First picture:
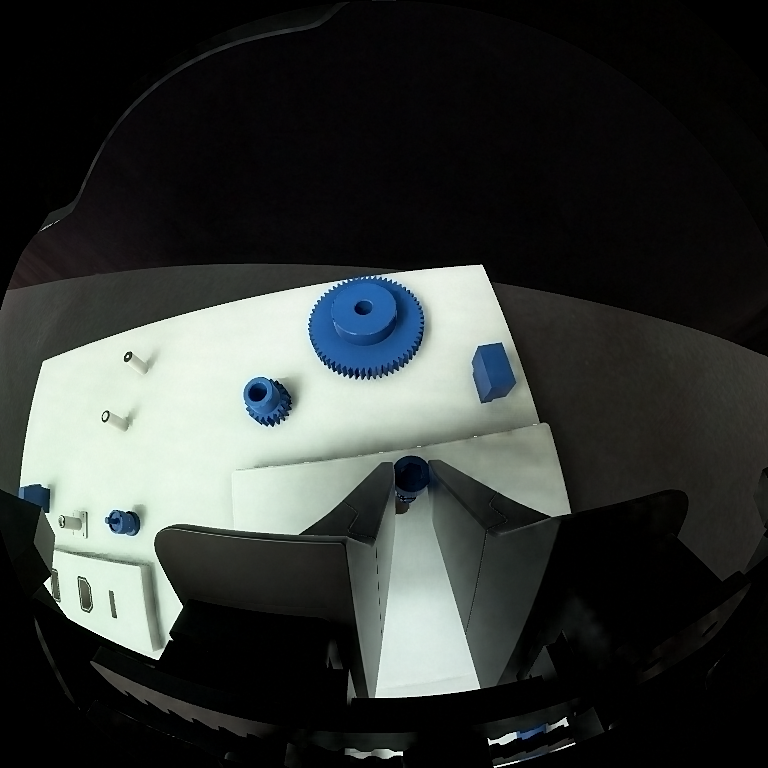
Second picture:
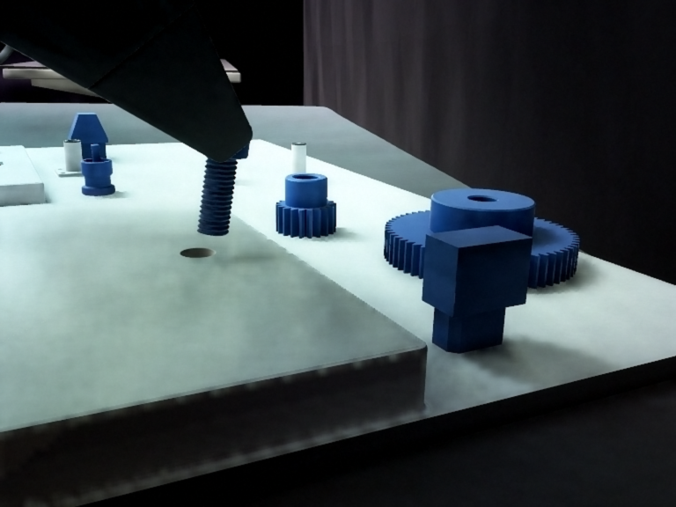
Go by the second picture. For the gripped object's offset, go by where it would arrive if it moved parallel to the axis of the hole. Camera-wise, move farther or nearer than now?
Farther

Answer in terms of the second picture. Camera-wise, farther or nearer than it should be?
Nearer

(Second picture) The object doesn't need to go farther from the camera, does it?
Yes, it does.

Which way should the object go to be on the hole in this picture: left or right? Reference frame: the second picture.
left

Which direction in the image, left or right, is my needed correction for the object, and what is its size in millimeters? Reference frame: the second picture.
Left, 4.0 mm

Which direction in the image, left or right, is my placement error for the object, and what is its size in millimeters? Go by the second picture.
Right, 4.0 mm

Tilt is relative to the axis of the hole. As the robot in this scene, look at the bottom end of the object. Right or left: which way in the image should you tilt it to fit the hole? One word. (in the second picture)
right
